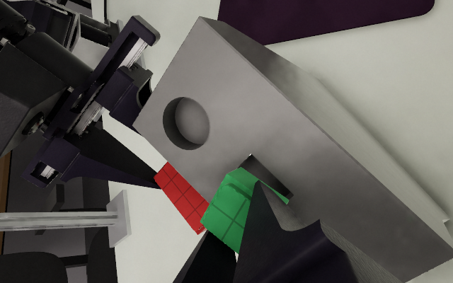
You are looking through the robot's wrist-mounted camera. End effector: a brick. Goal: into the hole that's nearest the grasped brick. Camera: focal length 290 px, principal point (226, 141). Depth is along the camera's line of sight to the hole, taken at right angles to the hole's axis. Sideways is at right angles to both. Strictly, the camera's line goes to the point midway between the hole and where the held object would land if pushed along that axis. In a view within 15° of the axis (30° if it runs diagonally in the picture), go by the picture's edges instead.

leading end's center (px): (250, 205)
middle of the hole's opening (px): (253, 191)
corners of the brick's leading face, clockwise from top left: (240, 166), (289, 200), (260, 245), (215, 210)
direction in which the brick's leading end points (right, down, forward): [0.41, -0.09, 0.91]
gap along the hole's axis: 14 mm
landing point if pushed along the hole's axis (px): (258, 194)
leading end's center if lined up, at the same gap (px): (245, 202)
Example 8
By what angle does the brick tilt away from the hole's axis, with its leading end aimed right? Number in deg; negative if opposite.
5.9
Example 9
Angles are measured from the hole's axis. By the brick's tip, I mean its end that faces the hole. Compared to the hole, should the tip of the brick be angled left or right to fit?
Left.
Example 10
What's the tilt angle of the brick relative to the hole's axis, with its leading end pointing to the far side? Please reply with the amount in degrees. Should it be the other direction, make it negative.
8.3
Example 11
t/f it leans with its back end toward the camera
true
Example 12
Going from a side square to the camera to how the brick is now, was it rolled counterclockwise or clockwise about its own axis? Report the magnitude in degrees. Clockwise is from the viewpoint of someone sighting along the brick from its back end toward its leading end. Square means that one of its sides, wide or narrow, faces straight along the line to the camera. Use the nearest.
counterclockwise, 15.0°
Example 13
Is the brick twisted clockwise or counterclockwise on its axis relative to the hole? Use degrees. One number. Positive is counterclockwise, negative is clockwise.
13.7
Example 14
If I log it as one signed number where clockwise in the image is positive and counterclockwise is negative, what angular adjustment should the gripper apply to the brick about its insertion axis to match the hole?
13.7°
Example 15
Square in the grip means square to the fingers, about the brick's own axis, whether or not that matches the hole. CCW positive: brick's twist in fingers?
+15.7°
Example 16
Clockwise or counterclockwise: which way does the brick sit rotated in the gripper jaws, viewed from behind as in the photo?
Counterclockwise
